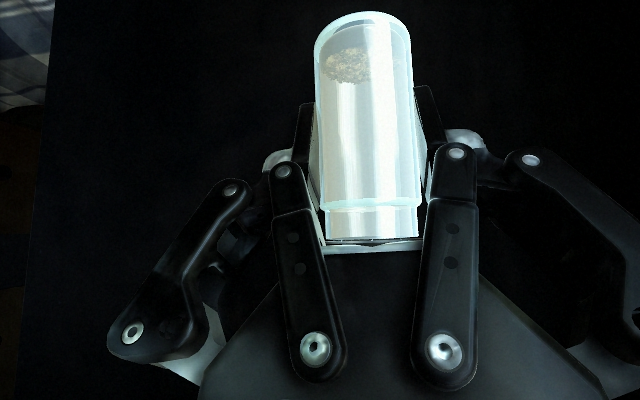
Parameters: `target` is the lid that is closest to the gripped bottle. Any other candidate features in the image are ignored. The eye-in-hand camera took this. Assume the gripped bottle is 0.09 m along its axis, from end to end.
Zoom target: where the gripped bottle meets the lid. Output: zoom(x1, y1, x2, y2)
zoom(230, 0, 550, 320)
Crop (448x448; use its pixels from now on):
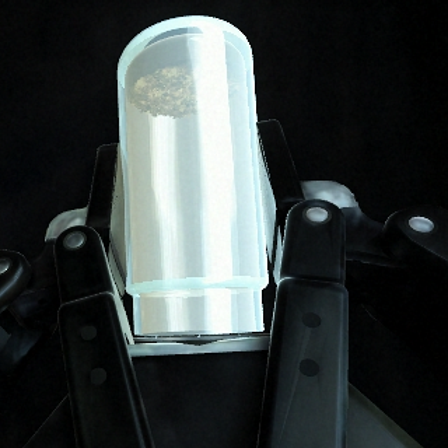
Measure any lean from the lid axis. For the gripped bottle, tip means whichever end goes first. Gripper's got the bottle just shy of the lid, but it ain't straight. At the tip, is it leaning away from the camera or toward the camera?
Away
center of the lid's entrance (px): (204, 336)
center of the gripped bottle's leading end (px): (197, 332)
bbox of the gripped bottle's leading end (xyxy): [134, 329, 263, 336]
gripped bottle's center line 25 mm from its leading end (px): (192, 251)
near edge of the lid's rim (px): (204, 337)
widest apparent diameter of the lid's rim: 139 px
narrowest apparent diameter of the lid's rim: 3 px
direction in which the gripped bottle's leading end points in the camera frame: [0.04, 0.99, -0.09]
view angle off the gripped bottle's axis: 87.7°
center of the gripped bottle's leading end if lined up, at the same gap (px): (203, 332)
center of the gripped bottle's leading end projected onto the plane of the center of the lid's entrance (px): (197, 336)
